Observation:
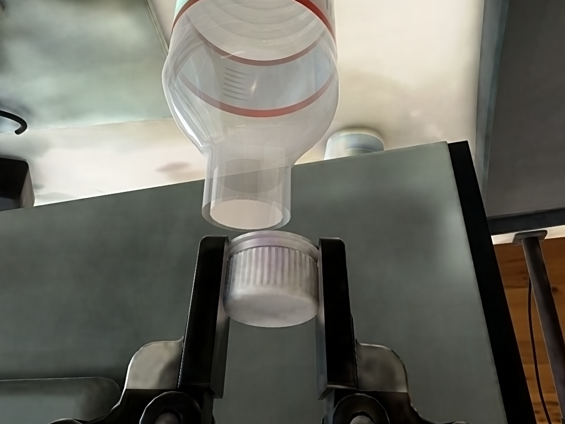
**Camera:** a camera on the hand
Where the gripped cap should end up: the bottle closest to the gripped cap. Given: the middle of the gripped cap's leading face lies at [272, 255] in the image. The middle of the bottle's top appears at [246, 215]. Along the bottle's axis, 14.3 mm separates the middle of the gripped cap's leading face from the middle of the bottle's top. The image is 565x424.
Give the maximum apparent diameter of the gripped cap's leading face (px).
98 px
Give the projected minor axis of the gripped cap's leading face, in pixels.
49 px
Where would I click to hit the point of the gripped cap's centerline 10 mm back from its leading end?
[271, 288]
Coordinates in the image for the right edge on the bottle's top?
[283, 217]
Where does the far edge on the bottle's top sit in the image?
[247, 229]
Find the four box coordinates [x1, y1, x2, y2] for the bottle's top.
[210, 199, 282, 229]
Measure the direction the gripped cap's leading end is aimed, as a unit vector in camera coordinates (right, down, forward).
[0.00, -0.83, 0.56]
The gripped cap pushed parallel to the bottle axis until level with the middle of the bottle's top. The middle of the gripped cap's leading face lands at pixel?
[273, 209]
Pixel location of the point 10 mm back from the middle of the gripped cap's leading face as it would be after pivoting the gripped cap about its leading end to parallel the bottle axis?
[271, 290]
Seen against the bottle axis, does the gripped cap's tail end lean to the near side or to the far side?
near side
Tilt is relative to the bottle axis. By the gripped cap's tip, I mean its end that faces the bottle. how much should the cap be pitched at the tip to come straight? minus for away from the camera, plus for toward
+11°
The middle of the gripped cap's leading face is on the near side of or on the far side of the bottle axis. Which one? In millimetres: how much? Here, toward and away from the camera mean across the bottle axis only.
near side, 5.5 mm
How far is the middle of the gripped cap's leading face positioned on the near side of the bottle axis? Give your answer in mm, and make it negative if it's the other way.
5.5
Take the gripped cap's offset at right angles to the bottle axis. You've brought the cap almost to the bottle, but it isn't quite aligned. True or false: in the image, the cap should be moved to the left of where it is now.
True
